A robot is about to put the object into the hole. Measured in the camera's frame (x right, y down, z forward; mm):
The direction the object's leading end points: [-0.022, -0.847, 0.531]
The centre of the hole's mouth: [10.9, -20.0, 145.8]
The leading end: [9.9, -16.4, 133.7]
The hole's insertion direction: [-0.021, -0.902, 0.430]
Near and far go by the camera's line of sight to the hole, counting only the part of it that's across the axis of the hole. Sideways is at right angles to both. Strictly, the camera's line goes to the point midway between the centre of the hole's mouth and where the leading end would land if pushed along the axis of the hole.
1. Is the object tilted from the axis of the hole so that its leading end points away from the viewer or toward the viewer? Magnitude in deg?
7 degrees away
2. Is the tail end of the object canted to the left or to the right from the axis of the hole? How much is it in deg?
1 degree right
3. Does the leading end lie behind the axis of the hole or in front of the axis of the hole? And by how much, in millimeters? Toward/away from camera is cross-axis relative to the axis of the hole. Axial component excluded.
9 mm in front
